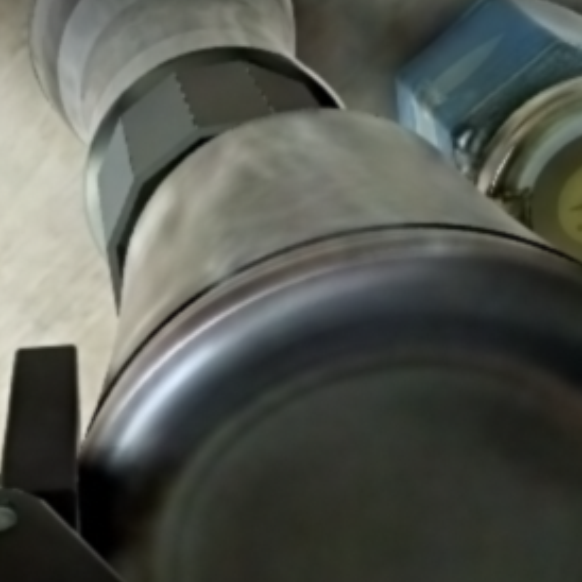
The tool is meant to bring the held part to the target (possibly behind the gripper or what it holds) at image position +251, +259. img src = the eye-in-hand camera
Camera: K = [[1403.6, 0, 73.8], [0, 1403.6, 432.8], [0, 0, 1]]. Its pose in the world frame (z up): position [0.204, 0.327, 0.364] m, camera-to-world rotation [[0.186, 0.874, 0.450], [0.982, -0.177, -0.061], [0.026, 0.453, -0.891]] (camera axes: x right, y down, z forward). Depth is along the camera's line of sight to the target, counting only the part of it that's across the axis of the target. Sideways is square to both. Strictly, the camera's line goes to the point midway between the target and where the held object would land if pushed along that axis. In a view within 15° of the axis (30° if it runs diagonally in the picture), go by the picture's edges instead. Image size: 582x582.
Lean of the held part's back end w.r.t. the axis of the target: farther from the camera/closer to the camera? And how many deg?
Farther, 4°

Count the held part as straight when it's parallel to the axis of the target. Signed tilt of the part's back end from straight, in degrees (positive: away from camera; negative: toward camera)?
+4°

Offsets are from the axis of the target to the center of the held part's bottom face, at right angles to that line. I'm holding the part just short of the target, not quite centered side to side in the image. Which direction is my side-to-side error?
Rightward.

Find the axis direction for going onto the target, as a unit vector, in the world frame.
[0.00, 0.00, -1.00]

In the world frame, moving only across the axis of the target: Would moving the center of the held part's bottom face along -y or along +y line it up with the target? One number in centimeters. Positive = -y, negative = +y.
0.48

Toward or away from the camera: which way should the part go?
Away from the camera

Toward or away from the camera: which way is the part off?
Toward the camera

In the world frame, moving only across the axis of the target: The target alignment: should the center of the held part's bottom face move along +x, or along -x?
+x

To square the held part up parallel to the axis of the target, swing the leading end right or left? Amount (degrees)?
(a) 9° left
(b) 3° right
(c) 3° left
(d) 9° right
c

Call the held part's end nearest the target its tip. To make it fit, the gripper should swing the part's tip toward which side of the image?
Left

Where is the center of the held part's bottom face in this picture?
[303, 278]

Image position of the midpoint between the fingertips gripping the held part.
[333, 389]

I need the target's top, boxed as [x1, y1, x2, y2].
[107, 116, 394, 391]

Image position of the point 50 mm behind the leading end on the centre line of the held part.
[374, 489]

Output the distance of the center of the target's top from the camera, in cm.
21.0 cm

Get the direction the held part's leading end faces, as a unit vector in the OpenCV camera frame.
[-0.01, -0.53, 0.84]

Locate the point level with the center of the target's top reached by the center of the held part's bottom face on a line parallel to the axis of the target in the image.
[281, 234]

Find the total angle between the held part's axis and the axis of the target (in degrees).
5°

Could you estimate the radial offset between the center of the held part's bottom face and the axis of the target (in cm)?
0.57 cm
